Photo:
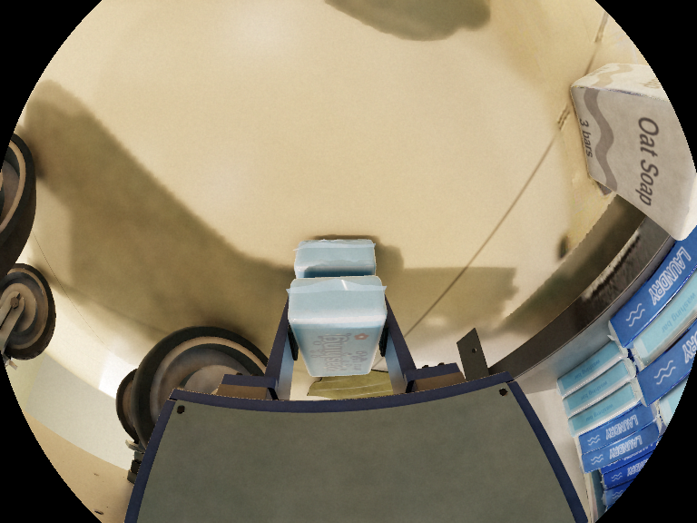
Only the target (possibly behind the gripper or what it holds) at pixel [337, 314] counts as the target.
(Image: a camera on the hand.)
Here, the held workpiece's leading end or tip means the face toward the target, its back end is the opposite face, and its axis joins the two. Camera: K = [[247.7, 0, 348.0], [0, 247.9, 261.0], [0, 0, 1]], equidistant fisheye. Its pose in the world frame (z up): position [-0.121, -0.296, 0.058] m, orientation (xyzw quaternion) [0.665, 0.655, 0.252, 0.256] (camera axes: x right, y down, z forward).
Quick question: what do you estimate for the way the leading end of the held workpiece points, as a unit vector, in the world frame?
[-0.08, -0.07, -0.99]

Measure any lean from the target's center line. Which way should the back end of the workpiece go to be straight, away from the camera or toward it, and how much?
Toward the camera, 4.0 degrees.

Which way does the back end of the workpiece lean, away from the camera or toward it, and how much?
Away from the camera, 4.0 degrees.

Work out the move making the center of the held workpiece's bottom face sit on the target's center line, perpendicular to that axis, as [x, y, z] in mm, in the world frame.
[3.1, 0.1, 0.0]

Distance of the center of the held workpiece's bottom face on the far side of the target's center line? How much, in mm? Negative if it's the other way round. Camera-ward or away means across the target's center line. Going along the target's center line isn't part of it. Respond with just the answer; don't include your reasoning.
-3.1

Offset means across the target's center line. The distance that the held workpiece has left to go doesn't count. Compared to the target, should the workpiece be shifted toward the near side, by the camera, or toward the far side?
Toward the far side, 3.1 mm.

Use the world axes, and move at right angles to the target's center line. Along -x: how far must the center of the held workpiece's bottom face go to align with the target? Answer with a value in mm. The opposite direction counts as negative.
-3.1

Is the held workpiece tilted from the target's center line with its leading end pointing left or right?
Left

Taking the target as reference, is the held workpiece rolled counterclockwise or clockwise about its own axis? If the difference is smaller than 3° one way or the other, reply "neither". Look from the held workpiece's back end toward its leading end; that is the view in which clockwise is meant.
neither

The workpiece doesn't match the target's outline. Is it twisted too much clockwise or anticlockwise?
clockwise
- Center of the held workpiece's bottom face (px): [337, 318]
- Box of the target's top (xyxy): [294, 267, 374, 344]
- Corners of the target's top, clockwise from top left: [294, 268], [374, 267], [367, 344], [313, 344]
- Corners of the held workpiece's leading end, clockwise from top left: [292, 276], [378, 273], [366, 344], [310, 346]
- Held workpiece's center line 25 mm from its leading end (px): [338, 350]
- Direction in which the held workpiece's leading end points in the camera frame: [-0.07, -0.72, 0.69]
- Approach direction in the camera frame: [0.00, -0.67, 0.74]
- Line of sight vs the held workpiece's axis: 59.5°
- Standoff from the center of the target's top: 5.8 mm
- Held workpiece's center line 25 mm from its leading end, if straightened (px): [336, 349]
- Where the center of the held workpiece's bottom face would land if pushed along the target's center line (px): [337, 311]
